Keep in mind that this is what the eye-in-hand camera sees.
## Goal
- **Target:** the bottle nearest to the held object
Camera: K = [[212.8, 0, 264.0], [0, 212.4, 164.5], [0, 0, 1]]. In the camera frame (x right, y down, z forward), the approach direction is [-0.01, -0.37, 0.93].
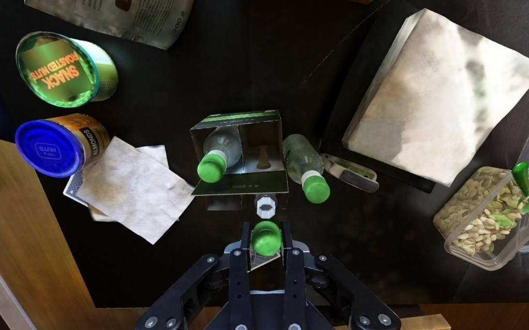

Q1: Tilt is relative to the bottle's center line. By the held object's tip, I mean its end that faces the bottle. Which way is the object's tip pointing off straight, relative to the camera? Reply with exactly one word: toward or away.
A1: away

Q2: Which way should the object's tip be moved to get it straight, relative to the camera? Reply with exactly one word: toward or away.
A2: toward

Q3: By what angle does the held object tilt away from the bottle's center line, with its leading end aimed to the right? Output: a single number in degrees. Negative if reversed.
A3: 0
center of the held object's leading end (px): (266, 234)
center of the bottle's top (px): (266, 211)
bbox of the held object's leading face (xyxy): [252, 220, 280, 247]
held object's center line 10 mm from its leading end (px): (266, 239)
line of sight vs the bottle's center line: 34°
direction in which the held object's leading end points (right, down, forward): [0.00, -0.11, 0.99]
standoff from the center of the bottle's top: 34.6 mm
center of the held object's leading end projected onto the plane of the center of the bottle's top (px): (265, 212)
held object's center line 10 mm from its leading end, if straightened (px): (266, 241)
